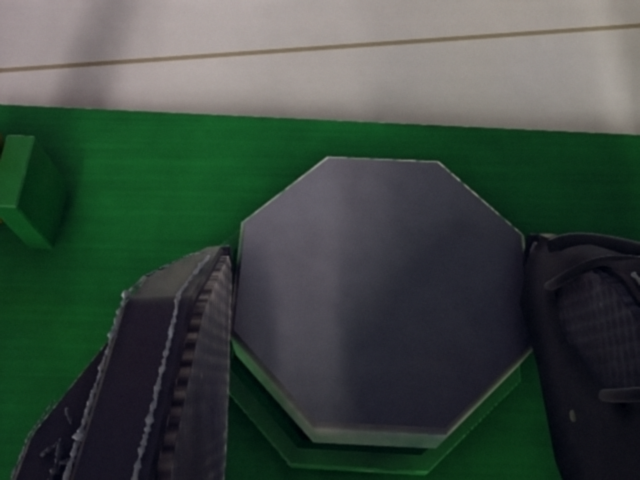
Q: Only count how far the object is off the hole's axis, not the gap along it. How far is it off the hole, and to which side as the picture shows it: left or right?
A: 2.0 mm to the right
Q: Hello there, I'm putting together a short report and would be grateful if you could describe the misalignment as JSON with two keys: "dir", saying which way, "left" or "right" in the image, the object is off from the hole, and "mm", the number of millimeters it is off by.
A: {"dir": "right", "mm": 2.0}
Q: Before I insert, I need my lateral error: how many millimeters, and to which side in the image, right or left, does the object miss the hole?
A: 2.0 mm, right
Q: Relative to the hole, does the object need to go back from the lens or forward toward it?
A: Back from the lens, 2.3 mm.
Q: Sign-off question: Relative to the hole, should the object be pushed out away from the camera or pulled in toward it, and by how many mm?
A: Out away from the camera, 2.3 mm
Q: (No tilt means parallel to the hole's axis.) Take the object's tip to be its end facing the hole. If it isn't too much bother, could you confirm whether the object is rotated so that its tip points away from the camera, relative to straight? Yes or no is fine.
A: No
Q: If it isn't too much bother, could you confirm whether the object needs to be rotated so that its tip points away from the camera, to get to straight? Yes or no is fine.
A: Yes
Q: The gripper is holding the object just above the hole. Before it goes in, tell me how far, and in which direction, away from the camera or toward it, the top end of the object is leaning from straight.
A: 2.7 degrees, away from the camera
